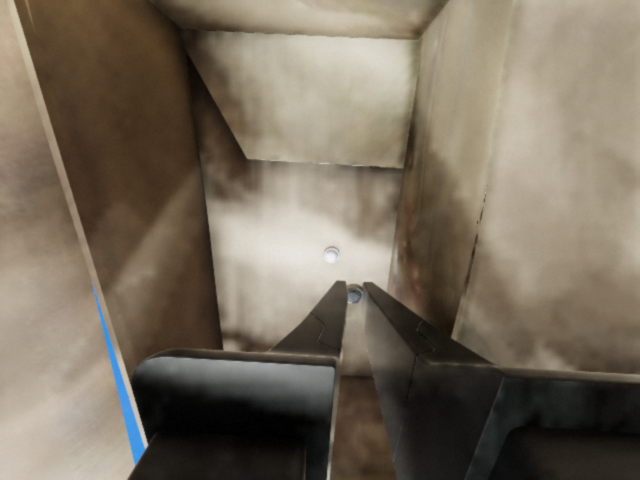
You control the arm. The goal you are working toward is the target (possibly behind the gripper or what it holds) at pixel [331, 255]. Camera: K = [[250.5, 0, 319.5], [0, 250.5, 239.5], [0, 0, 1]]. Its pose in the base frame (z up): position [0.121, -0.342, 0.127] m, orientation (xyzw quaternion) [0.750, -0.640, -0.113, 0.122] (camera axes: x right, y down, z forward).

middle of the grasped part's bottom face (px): (353, 291)
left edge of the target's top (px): (323, 257)
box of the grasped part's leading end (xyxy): [342, 283, 363, 299]
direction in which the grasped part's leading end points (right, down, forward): [0.04, -0.42, 0.91]
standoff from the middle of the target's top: 28 mm
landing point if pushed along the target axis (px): (347, 264)
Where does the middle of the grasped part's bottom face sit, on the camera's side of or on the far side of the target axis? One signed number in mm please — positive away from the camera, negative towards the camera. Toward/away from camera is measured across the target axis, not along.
6
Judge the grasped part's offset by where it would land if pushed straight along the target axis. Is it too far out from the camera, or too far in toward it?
Too far out from the camera, 6 mm.
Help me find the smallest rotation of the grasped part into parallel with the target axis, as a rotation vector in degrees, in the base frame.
[1, 6, 0]
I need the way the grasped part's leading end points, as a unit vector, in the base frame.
[0.10, -0.01, -1.00]
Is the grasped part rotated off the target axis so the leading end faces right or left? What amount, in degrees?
Can't tell exactly from this view: somewhere between 26° left and 8° right. I'd look again from closer, or from another side.
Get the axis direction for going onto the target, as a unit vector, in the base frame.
[0.00, 0.00, -1.00]
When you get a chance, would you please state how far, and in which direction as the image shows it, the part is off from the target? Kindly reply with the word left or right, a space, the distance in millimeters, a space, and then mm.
right 8 mm
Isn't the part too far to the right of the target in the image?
Yes
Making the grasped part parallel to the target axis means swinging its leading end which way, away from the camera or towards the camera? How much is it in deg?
Unclear from this view: probably between 2° towards and 35° away. A closer look or another angle would help.
